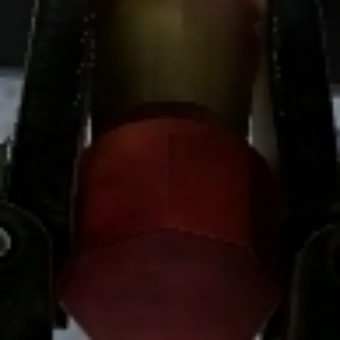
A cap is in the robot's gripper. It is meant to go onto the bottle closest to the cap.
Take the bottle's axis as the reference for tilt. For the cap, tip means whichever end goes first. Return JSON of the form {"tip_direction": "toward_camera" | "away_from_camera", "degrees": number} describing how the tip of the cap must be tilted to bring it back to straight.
{"tip_direction": "away_from_camera", "degrees": 3}
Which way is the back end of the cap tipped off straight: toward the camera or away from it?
The back end is tipped away from the camera.
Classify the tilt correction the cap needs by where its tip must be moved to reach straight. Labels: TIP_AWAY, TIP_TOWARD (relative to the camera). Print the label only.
TIP_AWAY
